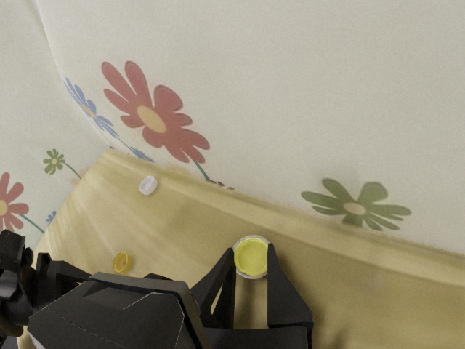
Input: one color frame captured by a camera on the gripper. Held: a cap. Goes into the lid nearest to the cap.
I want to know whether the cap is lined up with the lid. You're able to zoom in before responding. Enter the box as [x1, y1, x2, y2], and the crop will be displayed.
[200, 210, 310, 320]
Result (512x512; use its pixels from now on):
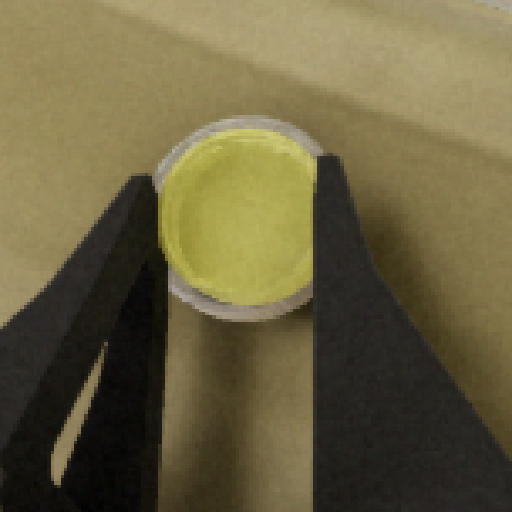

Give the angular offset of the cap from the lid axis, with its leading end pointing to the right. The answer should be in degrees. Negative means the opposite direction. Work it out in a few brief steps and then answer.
Leading end at (253, 224)
10 mm back along its center line: (242, 213)
If it were straight, that would be at (237, 207)
The difference has a component of 4.3 px to the right
At about 5.8 px/mm, that's 4.3 / 5.8 = 0.7 mm
Its back end leans asin(0.7 / 10) = 4° that way, so its leading end points to the left
Answer: -4

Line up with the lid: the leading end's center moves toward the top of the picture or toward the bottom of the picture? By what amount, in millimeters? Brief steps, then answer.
Leading end at (253, 224), lid at (237, 210)
Gap along the axis ≈ 10.4 mm
Pushed straight in, it lands at (269, 240)
Its miss has a component of 33.9 px toward the bottom of the picture
Scale that way ≈ 4.96 px/mm
Offset = 33.9 / 4.96 = 6.8 mm
Answer: up, 6.8 mm

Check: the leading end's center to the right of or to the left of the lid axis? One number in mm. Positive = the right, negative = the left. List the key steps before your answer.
Leading end at (253, 224), lid at (237, 210)
Gap along the axis ≈ 10.4 mm
Pushed straight in, it lands at (269, 240)
Its miss has a component of 30.4 px to the right
Scale that way ≈ 5.18 px/mm
Offset = 30.4 / 5.18 = 5.9 mm
Answer: 5.9

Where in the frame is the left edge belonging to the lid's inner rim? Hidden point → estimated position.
(144, 223)

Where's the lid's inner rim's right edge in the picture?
(334, 195)

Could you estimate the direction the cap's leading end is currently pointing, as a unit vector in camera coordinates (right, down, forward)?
[0.29, 0.55, 0.78]
